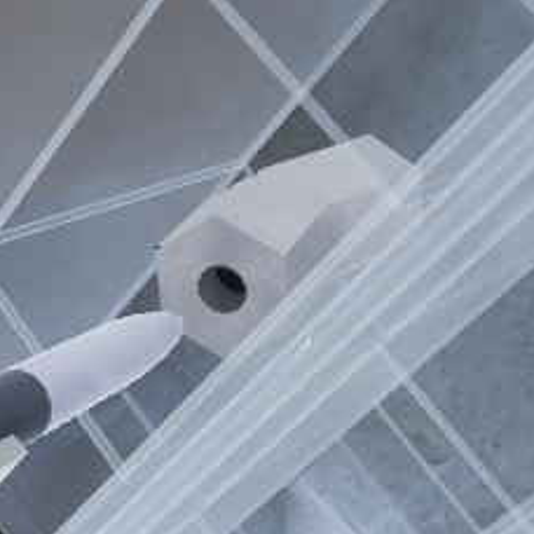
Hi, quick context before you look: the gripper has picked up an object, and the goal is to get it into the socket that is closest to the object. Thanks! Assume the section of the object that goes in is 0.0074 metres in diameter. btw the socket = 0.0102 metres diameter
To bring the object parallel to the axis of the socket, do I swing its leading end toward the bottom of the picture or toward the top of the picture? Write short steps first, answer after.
Leading end at x=176, y=322
50 mm back along its center line: x=77, y=373
If it were straight, that would be at x=64, y=444
The difference has a component of 69.3 px toward the top of the picture
At about 5.76 px/mm, that's 69.3 / 5.76 = 12.0 mm
Its back end leans asin(12.0 / 50) = 14° that way, so its leading end points toward the bottom of the picture
Answer: up
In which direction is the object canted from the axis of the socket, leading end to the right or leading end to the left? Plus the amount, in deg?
left, 2 deg
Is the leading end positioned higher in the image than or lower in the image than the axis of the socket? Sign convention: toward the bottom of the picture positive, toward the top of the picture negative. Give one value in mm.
+2.6
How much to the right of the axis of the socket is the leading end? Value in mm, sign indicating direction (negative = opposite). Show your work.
Leading end at x=176, y=322, socket at x=221, y=289
Gap along the axis ≈ 13.0 mm
Pushed straight in, it lands at x=199, y=297
Its miss has a component of 22.1 px to the left
Scale that way ≈ 4.93 px/mm
Offset = 22.1 / 4.93 = 4.5 mm
Answer: -4.5
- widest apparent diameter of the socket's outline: 53 px
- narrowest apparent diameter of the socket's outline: 44 px
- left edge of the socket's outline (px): x=197, y=284
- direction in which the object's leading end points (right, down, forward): [0.41, -0.02, 0.91]
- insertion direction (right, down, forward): [0.45, -0.26, 0.86]
